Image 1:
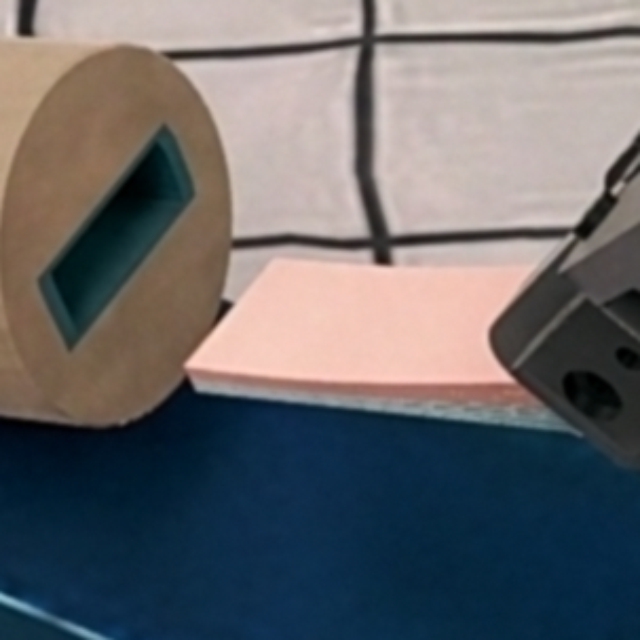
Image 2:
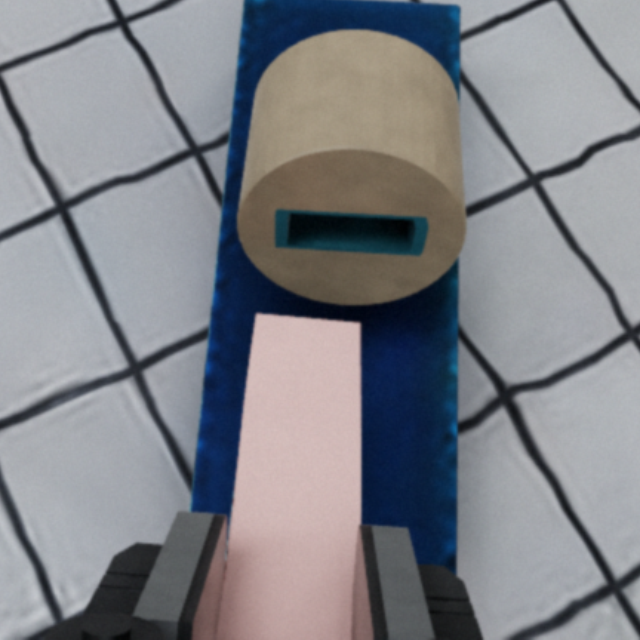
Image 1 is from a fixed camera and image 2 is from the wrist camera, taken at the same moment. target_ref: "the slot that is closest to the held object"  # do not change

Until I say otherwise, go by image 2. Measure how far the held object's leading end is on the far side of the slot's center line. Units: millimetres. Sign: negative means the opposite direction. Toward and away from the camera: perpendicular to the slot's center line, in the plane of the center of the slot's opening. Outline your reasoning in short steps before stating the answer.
Image 2: leading end at (308, 324), slot at (350, 233)
Image 1: leading end at (234, 324), slot at (119, 235)
Let g be the gap along the axis, d the offset away from image 2's camera, and s the offset to the right in image 2
s ≈ -6.9 mm
In image 2 it looks 16.7 mm out along the axis: 0.72 g + 0.69 d + 0.02 s = 16.7
In image 1 it looks 8.5 mm across the axis (down is positive): 0.73 d - 0.68 s = 8.5
Solving: g = 18.4 mm, d = 5.2 mm
Answer: 5.2
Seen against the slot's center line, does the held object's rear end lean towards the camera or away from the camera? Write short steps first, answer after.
Leading end at (308, 324)
50 mm back along its center line: (289, 578)
If it were straight, that would be at (289, 589)
The difference has a component of 10.3 px towards the camera
At about 3.12 px/mm, that's 10.3 / 3.12 = 3.3 mm
Its rear end leans asin(3.3 / 50) = 4° that way, so its leading end points away from the camera
Answer: Towards
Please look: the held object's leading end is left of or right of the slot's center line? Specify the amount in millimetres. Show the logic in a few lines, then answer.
Leading end at (308, 324), slot at (350, 233)
Gap along the axis ≈ 18.1 mm
Pushed straight in, it lands at (313, 249)
Its miss has a component of 36.3 px left
Scale that way ≈ 5.27 px/mm
Offset = 36.3 / 5.27 = 6.9 mm
Answer: 6.9 mm left
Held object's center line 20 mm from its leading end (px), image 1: (381, 330)
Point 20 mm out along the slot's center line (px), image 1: (263, 248)
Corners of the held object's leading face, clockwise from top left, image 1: (271, 257), (284, 283), (196, 392), (183, 366)
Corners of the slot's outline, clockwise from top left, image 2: (287, 212), (416, 220), (412, 252), (287, 245)
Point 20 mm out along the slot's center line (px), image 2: (347, 315)
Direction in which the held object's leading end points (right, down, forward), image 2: [0.05, -0.66, 0.75]
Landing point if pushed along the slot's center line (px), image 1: (104, 310)
